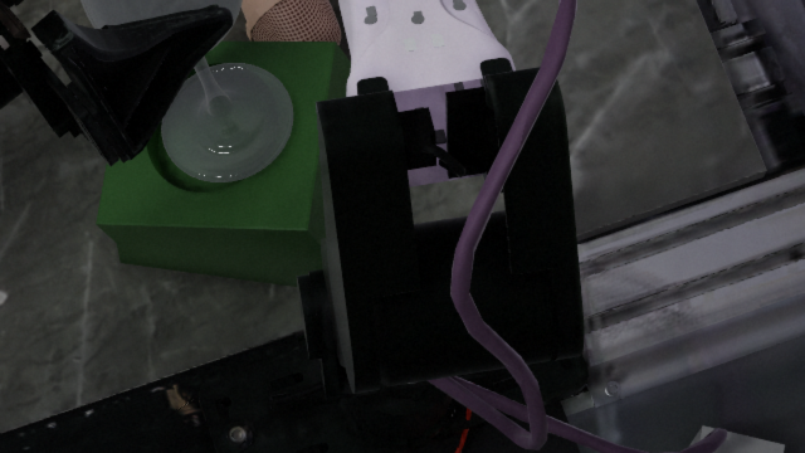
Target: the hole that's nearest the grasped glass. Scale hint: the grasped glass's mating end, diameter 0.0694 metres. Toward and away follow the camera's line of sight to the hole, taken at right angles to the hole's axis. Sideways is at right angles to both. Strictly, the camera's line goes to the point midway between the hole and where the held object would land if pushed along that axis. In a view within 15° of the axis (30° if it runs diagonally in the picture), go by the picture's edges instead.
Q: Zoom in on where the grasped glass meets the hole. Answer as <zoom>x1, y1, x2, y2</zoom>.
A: <zoom>130, 0, 430, 300</zoom>
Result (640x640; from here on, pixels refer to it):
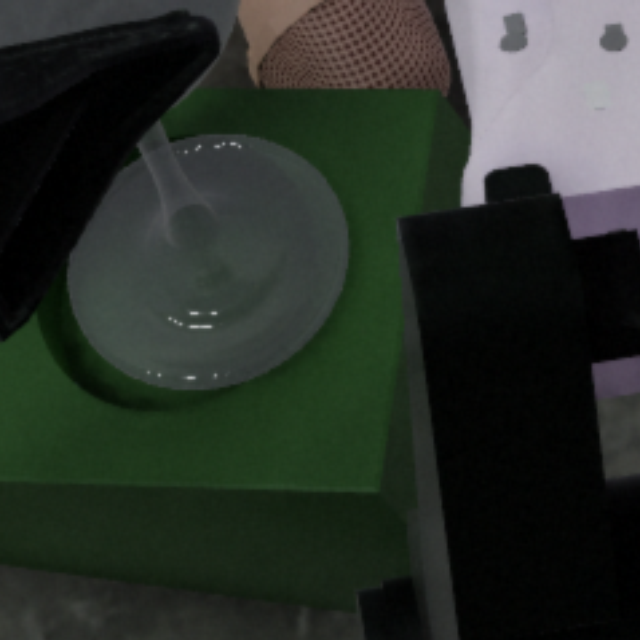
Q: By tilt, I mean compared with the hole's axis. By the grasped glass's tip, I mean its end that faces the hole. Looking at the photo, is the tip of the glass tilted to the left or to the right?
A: To the left.
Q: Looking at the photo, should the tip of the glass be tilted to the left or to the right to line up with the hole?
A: To the right.
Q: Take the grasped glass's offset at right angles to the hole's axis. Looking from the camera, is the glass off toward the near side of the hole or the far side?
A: Near side
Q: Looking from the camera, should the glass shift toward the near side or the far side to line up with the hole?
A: Far side
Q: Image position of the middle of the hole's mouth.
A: x=174, y=272
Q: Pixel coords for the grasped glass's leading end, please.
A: x=210, y=265
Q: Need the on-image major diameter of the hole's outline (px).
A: 298
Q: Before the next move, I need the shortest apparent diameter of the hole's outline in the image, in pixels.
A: 256
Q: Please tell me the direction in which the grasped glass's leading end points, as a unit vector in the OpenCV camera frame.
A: [0.17, 0.45, 0.88]
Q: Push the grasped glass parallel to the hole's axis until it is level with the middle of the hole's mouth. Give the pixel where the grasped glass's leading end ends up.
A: x=221, y=278
